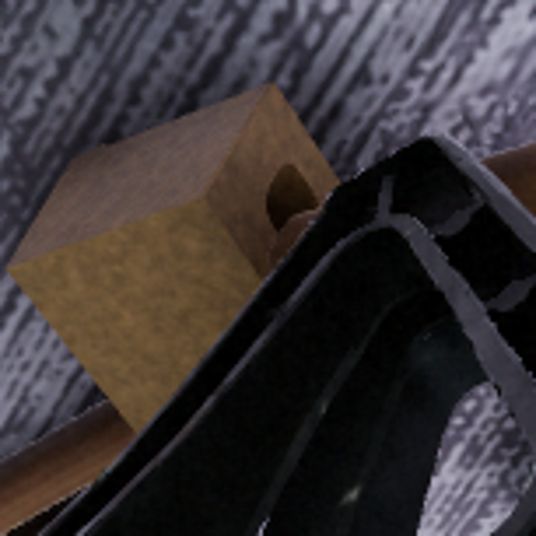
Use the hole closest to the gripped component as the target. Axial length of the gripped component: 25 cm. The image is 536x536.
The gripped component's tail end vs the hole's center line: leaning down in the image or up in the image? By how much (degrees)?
Down, 1 degree

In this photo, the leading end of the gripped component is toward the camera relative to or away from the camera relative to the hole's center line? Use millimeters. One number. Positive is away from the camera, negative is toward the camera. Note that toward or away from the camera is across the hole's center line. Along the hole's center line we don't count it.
-7.0

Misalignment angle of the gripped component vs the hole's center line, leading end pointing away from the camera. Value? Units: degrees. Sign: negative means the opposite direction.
7

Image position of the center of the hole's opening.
(293, 208)

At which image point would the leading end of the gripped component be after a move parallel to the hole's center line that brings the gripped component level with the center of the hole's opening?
(266, 268)
